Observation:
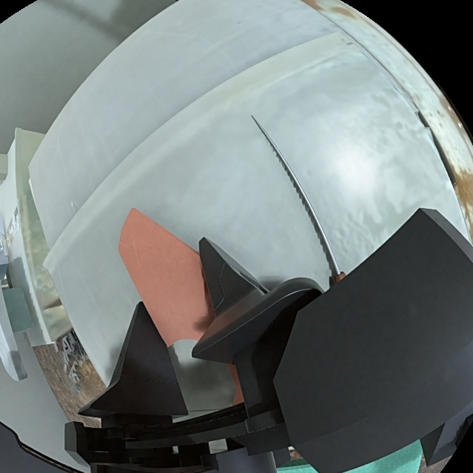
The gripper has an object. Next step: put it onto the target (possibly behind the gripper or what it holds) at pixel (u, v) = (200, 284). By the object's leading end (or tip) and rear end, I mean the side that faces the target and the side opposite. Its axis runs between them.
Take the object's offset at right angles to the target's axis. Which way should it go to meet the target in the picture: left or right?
Left
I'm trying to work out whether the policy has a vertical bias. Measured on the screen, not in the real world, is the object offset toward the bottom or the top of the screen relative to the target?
Bottom
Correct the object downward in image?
No
